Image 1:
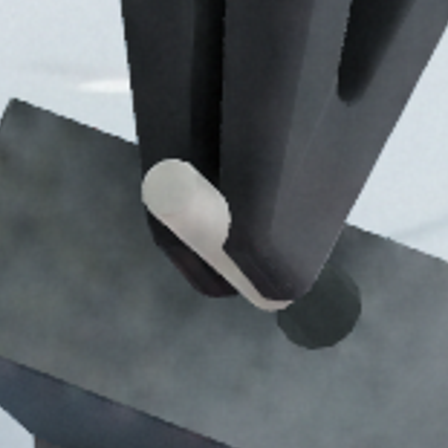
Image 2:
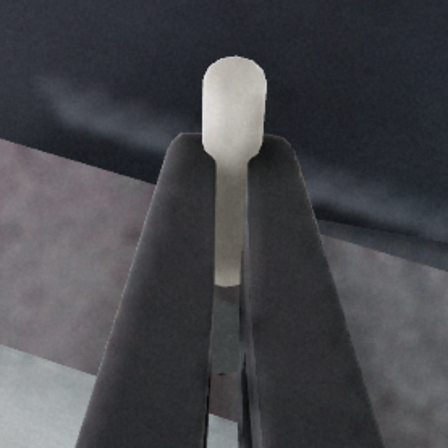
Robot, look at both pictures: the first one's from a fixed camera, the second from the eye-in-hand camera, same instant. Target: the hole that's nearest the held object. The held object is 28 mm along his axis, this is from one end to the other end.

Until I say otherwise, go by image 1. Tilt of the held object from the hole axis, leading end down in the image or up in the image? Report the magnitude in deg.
Up, 1°
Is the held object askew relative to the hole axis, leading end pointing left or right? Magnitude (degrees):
Right, 1°
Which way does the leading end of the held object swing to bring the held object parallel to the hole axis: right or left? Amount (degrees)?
Left, 1°
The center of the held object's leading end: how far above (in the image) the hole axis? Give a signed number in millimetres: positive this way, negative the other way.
-2
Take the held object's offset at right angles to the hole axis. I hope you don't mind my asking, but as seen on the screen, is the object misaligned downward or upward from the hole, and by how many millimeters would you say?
Downward, 2 mm
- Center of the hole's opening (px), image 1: [318, 306]
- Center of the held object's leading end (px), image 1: [275, 284]
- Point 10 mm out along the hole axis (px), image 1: [284, 270]
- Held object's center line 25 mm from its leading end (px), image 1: [180, 197]
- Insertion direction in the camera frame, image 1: [0.27, 0.30, 0.91]
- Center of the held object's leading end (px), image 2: [226, 265]
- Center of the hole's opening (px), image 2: [222, 337]
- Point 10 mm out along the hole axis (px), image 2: [223, 289]
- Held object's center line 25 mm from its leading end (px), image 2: [234, 101]
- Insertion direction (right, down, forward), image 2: [0.01, 0.62, 0.78]
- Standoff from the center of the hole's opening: 11 mm
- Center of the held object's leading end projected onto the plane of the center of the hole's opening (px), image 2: [224, 321]
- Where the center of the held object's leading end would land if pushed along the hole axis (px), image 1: [313, 325]
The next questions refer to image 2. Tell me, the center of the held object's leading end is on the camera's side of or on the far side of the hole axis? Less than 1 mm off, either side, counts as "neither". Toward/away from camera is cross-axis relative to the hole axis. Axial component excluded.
Far side
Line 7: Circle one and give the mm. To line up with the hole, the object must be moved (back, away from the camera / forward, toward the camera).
Forward, toward the camera, 2 mm
